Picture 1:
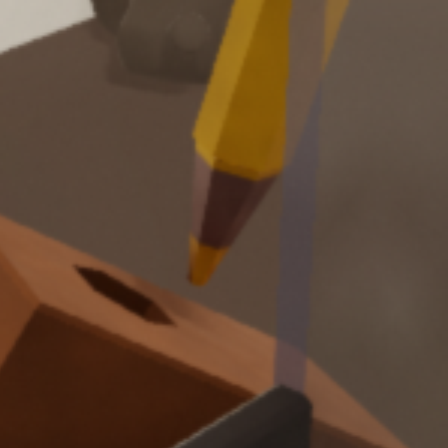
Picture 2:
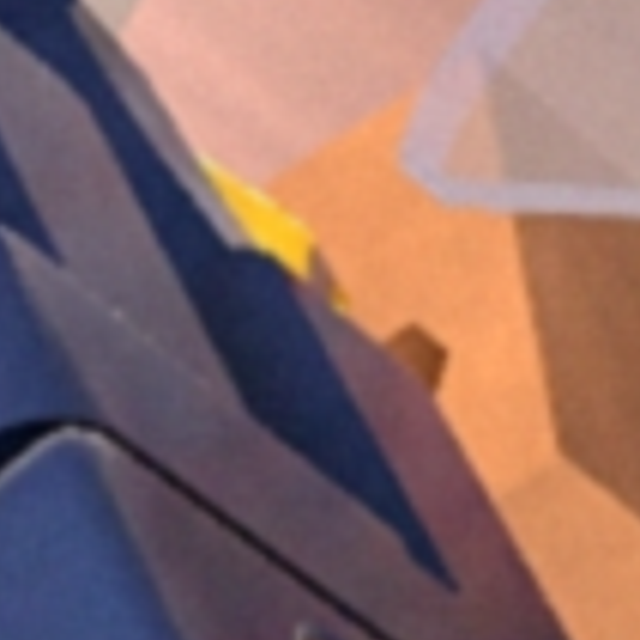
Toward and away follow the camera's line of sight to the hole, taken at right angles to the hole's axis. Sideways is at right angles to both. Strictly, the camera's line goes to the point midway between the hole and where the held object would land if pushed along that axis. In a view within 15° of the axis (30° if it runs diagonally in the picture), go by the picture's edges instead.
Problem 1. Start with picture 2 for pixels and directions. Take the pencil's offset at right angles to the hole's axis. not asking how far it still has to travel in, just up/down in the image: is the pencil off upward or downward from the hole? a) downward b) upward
b
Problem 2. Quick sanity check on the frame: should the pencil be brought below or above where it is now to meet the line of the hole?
Below
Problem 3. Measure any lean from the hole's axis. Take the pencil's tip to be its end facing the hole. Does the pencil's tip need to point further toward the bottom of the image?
Yes
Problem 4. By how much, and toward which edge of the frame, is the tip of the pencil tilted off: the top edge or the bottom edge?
4° toward the top edge
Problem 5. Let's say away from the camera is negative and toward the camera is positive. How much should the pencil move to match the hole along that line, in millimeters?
+5.8 mm
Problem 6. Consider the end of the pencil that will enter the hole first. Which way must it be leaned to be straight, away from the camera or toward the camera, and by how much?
Toward the camera, 21°
